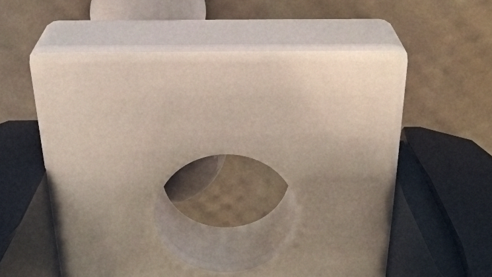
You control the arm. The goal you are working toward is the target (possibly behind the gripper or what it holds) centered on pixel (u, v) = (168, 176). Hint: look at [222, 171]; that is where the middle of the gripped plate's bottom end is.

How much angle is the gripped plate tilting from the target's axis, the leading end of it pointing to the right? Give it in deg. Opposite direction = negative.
7
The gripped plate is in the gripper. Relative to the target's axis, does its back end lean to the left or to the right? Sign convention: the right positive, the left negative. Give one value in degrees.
-7
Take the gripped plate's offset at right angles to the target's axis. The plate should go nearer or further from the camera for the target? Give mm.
Further, 3.1 mm.
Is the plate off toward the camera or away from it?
toward
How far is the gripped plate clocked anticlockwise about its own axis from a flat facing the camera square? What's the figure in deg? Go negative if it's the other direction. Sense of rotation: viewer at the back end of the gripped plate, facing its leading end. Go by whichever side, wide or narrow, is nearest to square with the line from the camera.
1
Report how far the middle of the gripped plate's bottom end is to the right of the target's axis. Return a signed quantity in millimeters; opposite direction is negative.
7.7
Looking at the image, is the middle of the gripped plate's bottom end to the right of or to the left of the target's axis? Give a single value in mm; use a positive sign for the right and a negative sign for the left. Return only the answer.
7.7
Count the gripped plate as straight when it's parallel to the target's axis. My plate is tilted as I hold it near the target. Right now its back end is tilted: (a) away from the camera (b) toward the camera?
b
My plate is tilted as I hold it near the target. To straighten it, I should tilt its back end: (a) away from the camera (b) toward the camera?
a
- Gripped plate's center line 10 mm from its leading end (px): [222, 214]
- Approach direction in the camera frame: [-0.15, -0.48, 0.87]
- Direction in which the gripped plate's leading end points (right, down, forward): [-0.01, -0.44, 0.90]
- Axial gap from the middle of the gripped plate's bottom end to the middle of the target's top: 5.6 mm
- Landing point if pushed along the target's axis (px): [217, 149]
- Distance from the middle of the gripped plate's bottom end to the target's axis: 8.3 mm
